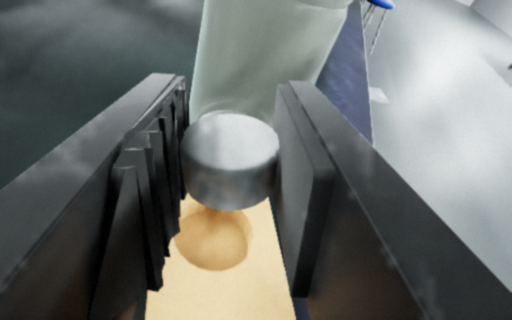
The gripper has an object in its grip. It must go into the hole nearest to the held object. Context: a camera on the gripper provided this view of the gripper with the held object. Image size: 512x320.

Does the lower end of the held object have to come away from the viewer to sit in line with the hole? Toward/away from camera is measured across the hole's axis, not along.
Yes
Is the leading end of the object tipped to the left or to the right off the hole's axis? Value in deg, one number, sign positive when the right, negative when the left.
13
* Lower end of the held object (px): (229, 179)
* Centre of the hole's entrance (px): (214, 231)
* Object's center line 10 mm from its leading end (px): (230, 149)
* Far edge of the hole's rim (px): (225, 200)
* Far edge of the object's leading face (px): (239, 152)
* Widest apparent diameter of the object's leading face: 91 px
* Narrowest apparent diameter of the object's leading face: 62 px
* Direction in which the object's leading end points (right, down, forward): [-0.07, 0.78, 0.62]
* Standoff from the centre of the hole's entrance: 34.3 mm
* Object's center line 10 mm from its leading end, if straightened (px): (238, 153)
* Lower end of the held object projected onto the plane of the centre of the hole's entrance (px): (208, 241)
